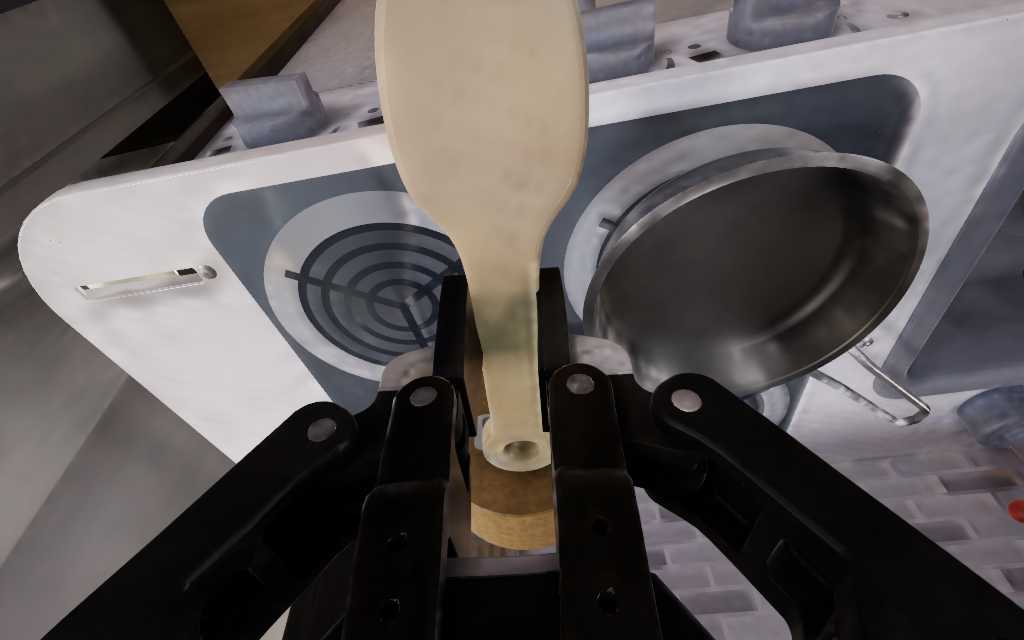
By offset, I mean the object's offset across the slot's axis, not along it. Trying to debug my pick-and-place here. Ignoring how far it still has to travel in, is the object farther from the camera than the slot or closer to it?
Closer
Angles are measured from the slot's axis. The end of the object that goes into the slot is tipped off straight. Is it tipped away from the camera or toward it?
toward
